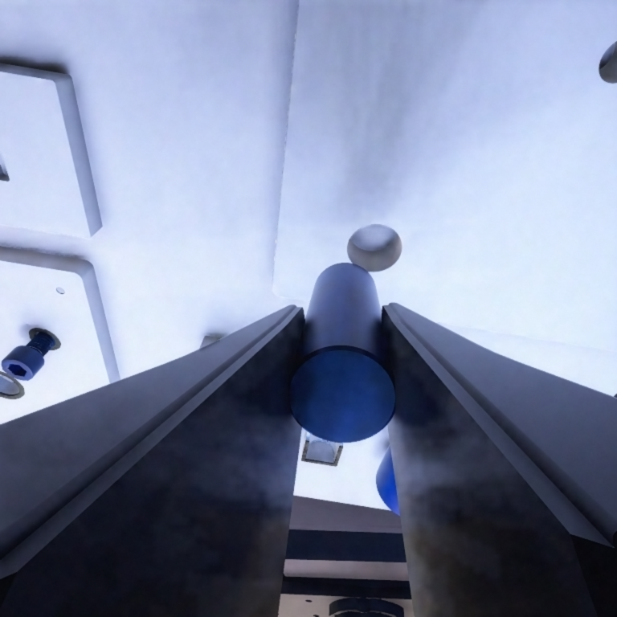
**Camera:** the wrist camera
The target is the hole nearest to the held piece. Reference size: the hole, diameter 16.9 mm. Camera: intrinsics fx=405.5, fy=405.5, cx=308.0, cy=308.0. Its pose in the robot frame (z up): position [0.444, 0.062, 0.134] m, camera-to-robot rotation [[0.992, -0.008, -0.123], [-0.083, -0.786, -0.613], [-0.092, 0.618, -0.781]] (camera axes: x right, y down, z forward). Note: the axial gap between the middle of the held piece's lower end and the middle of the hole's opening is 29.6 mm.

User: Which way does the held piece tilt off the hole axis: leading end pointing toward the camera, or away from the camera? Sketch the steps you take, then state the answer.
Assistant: Leading end at (344, 292)
30 mm back along its center line: (343, 341)
If it were straight, that would be at (341, 381)
The difference has a component of 35.1 px toward the camera
At about 3.68 px/mm, that's 35.1 / 3.68 = 9.5 mm
Its back end leans asin(9.5 / 30) = 18° that way, so its leading end points away from the camera
Answer: away

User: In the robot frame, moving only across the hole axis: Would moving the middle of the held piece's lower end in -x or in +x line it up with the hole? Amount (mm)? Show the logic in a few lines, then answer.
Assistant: Move right ≈ 8.5 mm, along [1.00, 0.01, 0.00]
Move away from the camera ≈ 4.7 mm, along [0.01, -1.00, 0.00]
x: 8.5 × 1.0 + 4.7 × 0.01 = 8.5 mm
Answer: +x, 8.5 mm

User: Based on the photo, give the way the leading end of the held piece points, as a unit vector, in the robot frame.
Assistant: [-0.02, -0.32, -0.95]

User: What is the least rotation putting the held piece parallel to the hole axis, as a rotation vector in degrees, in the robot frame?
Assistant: [19, -1, 0]

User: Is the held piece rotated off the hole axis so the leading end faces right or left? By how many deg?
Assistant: left, 1 degree

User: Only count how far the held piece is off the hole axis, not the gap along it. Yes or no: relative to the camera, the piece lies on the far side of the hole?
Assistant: No

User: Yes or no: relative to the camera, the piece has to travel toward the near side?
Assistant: No

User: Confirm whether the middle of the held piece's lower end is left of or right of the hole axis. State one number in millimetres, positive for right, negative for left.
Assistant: -8.5
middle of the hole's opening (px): (374, 249)
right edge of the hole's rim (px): (402, 248)
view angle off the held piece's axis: 17 degrees
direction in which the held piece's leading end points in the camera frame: [0.09, -0.34, 0.94]
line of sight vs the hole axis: 30 degrees
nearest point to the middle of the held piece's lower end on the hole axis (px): (378, 306)
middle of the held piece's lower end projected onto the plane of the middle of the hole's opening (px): (346, 236)
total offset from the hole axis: 9.7 mm
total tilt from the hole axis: 19 degrees
